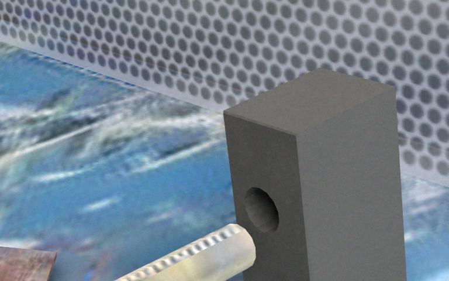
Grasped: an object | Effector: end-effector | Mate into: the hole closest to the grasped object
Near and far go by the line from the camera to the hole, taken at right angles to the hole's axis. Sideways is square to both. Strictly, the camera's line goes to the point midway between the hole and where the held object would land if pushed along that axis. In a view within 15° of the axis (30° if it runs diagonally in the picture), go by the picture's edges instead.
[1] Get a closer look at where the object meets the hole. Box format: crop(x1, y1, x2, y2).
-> crop(130, 51, 360, 281)
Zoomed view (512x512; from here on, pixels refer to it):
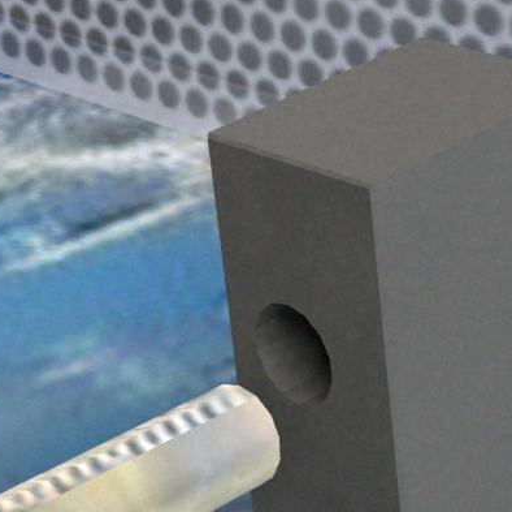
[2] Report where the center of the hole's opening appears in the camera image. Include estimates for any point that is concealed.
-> [292, 355]
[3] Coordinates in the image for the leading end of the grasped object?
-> [242, 434]
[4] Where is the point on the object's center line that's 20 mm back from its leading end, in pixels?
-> [162, 475]
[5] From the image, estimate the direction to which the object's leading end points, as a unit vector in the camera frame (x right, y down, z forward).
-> [0.66, -0.27, 0.70]
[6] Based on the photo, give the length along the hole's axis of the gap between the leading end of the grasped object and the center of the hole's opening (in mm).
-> 15.3
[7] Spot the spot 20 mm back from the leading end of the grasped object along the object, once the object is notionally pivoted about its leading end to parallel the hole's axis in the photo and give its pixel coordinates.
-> [154, 482]
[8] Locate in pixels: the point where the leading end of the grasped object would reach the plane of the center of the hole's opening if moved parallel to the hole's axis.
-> [306, 399]
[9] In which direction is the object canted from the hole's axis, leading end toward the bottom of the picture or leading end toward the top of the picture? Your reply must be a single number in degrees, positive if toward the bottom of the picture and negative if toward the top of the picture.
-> 1
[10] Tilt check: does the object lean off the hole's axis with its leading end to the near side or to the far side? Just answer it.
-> Far side
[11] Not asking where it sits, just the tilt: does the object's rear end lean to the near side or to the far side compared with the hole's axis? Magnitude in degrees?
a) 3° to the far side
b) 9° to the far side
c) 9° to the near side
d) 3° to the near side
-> c
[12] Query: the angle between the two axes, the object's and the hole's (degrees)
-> 9
